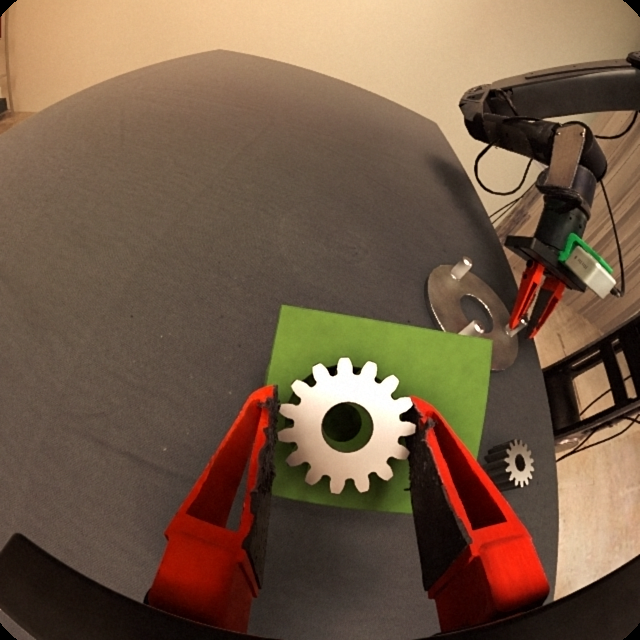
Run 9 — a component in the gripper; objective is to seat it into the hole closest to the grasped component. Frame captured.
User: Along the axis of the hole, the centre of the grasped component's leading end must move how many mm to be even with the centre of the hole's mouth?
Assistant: Hard to tell when looking along the axis: probably 0 to 11 mm. A look from the side would help.

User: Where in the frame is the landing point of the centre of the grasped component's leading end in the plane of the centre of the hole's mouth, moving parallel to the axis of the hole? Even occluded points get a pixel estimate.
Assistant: [341, 421]

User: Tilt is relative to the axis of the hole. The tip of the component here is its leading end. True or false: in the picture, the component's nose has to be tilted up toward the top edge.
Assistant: True

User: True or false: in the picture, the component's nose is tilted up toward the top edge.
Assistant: False

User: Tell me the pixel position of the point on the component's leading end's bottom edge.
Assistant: [341, 476]

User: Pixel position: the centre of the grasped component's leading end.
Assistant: [341, 422]

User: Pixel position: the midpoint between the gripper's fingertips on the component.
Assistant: [345, 408]

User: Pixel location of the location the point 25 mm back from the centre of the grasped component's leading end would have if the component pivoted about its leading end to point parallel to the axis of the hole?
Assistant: [345, 433]

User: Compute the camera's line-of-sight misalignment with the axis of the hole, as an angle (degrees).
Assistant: 8 degrees

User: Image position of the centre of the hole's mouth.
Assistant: [341, 420]

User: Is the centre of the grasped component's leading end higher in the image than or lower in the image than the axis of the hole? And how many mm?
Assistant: Lower, 0.3 mm

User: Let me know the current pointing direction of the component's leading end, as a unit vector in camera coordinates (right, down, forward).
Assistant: [0.01, 0.28, 0.96]

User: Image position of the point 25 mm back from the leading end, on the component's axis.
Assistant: [347, 427]

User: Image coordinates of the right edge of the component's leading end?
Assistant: [396, 420]

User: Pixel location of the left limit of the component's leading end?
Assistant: [285, 422]

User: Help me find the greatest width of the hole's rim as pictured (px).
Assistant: 112 px

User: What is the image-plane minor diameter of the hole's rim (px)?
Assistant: 109 px
